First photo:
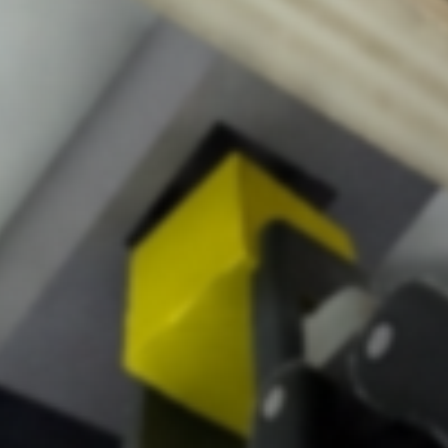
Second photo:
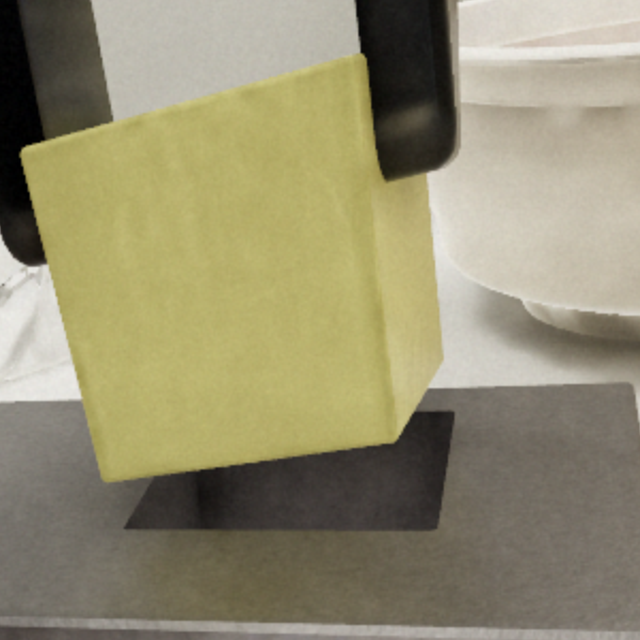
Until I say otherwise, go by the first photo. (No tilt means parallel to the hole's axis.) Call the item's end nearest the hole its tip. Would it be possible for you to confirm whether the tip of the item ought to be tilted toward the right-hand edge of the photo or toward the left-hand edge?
It ought to be tilted toward the left-hand edge.
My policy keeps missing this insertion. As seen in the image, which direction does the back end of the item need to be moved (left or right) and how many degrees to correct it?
Right, 10 degrees
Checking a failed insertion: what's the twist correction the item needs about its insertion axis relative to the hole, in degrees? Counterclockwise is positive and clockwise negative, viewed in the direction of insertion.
4°
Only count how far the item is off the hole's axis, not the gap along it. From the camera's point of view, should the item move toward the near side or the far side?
Toward the near side.
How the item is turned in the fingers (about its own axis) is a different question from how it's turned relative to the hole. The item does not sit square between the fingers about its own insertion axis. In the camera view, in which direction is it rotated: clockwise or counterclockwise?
Clockwise
